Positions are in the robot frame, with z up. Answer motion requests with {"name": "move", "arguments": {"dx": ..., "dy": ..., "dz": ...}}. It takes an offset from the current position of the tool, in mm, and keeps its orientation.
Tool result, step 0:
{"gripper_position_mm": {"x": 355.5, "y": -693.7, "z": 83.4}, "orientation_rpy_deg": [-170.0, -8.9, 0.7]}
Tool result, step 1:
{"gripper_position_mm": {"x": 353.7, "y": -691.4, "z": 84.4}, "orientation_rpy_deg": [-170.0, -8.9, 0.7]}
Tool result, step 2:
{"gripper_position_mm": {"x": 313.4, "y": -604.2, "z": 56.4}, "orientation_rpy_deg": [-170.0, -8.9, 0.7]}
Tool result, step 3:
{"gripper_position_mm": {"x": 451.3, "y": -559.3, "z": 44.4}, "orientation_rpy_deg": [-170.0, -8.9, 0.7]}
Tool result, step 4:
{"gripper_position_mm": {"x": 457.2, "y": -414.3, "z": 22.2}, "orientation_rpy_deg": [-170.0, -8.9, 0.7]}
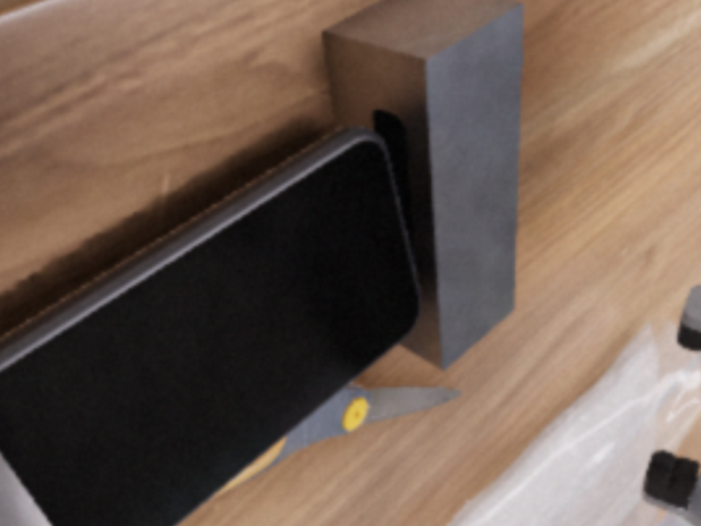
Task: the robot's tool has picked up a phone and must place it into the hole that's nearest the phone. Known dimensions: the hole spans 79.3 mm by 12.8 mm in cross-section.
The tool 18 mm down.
{"name": "move", "arguments": {"dx": 0.0, "dy": 0.0, "dz": -18.0}}

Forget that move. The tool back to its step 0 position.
{"name": "move", "arguments": {"dx": -101.7, "dy": -279.4, "dz": 61.2}}
